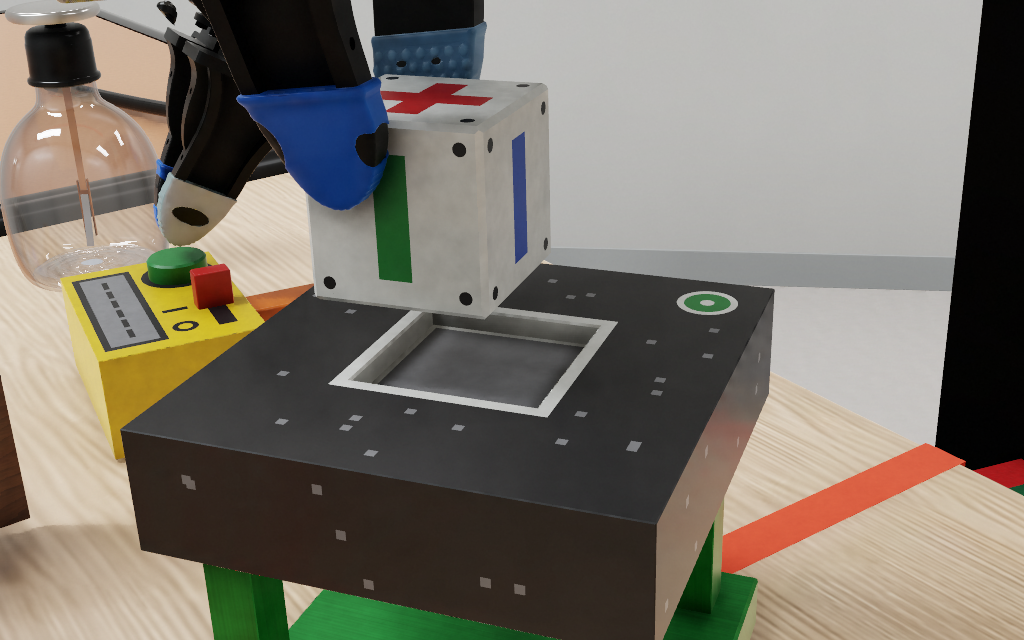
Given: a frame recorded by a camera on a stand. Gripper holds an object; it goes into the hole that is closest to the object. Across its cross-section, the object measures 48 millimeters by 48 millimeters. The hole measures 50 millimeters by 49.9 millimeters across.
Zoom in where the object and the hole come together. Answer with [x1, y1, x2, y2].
[110, 0, 680, 570]
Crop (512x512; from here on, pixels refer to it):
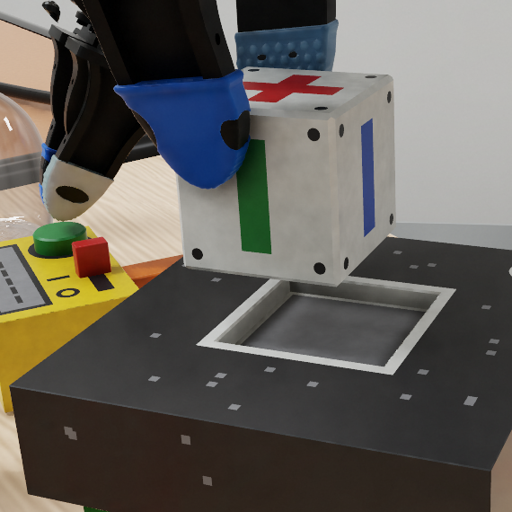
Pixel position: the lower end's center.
(293,249)
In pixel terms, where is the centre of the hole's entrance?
(331,315)
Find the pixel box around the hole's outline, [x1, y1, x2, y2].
[215, 273, 440, 366]
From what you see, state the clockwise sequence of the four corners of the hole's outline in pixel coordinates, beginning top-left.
(215,340), (288,273), (440,292), (383,366)
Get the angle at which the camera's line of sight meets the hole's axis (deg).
65
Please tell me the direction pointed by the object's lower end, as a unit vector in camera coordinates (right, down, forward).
[0.03, 0.92, 0.39]
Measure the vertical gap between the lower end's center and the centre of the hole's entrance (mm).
17
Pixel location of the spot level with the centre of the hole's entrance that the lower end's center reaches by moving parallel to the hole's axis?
(296,301)
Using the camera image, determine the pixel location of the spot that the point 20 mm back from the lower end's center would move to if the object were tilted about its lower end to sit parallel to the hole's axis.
(289,184)
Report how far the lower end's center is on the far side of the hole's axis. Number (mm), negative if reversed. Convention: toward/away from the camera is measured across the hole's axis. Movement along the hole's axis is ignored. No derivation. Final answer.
12
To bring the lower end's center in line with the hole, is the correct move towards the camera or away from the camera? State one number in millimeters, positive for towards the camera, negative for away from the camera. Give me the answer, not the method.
12
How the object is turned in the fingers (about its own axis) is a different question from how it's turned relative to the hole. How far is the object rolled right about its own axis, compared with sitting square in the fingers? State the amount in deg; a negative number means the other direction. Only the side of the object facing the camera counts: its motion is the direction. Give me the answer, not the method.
-1
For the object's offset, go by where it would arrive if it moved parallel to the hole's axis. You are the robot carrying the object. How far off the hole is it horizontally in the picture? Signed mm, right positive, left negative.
-10 mm
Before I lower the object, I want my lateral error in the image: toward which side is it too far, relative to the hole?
The left.
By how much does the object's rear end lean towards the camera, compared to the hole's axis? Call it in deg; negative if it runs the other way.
-1
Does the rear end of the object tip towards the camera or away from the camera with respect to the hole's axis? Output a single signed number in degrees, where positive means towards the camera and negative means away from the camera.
-1
